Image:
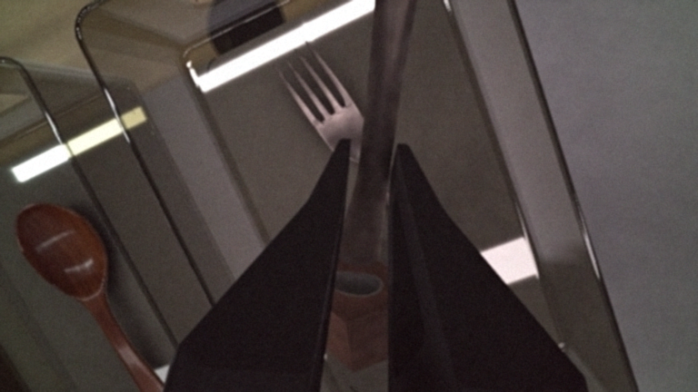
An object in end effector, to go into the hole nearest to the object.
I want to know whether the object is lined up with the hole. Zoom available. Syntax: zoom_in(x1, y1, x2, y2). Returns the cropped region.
zoom_in(280, 180, 470, 370)
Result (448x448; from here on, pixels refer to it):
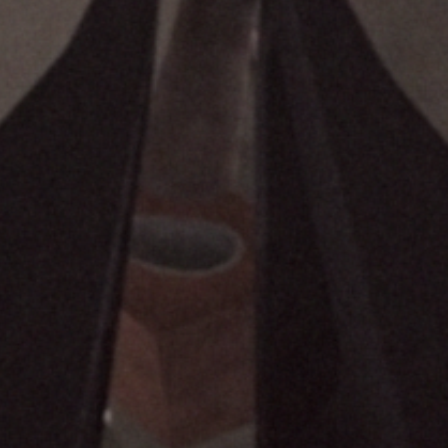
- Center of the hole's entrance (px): (175, 244)
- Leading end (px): (179, 197)
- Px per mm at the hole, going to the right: 5.6
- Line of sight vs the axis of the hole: 33 degrees
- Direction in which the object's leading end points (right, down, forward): [-0.05, 0.65, 0.76]
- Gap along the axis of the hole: 5.3 mm
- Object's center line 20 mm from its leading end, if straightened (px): (172, 126)
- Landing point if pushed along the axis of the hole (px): (180, 214)
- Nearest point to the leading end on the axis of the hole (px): (173, 227)

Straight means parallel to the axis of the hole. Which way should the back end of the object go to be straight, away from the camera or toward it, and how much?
Away from the camera, 5 degrees.

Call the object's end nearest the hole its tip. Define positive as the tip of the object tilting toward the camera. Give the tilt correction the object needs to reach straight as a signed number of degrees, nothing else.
5

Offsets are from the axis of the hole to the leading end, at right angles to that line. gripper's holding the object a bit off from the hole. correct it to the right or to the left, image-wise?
to the left

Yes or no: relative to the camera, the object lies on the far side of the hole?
Yes

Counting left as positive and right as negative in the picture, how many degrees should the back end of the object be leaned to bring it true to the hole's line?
7°

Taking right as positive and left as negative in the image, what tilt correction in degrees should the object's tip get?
7°
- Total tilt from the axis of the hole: 9 degrees
